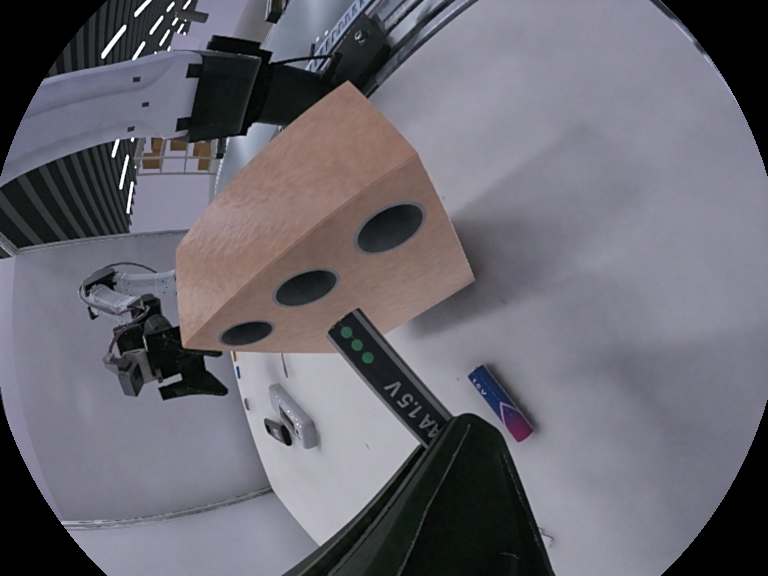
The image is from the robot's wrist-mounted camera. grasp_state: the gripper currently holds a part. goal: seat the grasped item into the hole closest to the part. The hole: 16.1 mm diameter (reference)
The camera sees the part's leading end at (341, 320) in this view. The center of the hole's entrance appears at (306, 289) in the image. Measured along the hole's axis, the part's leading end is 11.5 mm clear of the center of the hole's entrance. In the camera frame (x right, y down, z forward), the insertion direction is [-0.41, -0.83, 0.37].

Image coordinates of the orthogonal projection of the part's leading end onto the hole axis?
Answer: (321, 330)

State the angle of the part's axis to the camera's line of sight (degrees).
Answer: 82.6°

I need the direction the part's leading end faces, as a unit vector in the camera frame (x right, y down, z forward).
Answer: [-0.65, -0.75, 0.12]

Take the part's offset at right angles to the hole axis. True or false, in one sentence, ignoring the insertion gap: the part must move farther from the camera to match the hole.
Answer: True, it must move farther from the camera.

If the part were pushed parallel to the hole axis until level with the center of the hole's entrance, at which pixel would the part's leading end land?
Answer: (324, 279)

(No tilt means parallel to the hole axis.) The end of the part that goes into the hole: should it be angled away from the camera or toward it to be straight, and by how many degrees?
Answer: Away from the camera, 10.6°

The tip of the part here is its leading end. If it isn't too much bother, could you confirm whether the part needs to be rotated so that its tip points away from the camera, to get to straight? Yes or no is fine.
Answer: Yes

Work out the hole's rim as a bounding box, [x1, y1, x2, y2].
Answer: [275, 270, 336, 305]

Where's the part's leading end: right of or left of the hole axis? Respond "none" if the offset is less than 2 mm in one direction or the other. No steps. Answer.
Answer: Right

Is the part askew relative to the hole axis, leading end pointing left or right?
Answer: Left

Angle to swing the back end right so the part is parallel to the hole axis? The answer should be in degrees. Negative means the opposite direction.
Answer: -17.2

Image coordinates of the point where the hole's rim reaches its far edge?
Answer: (312, 301)

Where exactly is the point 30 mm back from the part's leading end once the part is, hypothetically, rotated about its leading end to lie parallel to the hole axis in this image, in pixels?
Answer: (396, 442)

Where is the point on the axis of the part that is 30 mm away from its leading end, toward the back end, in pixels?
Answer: (425, 416)

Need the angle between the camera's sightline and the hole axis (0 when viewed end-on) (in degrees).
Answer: 62.3°
